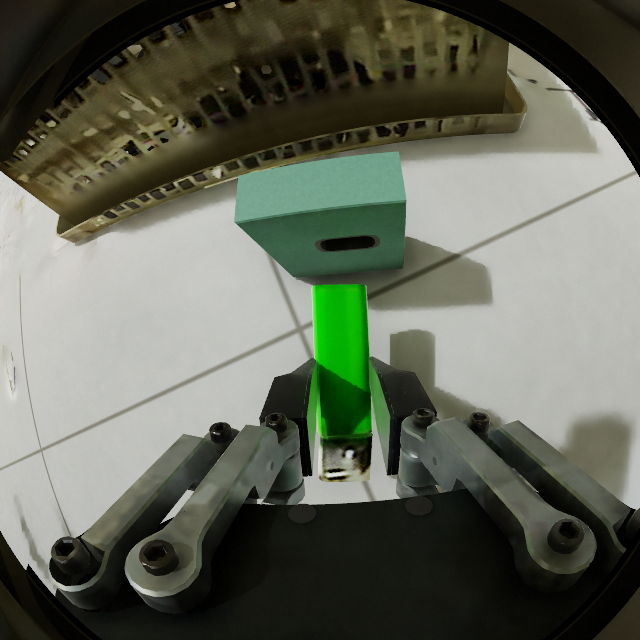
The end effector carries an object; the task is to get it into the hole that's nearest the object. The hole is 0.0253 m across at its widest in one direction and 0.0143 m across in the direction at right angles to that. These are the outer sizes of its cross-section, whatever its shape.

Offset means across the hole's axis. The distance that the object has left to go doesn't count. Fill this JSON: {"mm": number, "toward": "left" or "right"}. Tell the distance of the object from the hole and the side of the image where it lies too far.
{"mm": 4.7, "toward": "left"}
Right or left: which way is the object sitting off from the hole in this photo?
left
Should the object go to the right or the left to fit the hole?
It should go to the right.
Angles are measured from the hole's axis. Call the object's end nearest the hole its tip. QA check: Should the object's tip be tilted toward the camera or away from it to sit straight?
The tip should be tilted 6° away from the camera.
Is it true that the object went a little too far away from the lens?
No
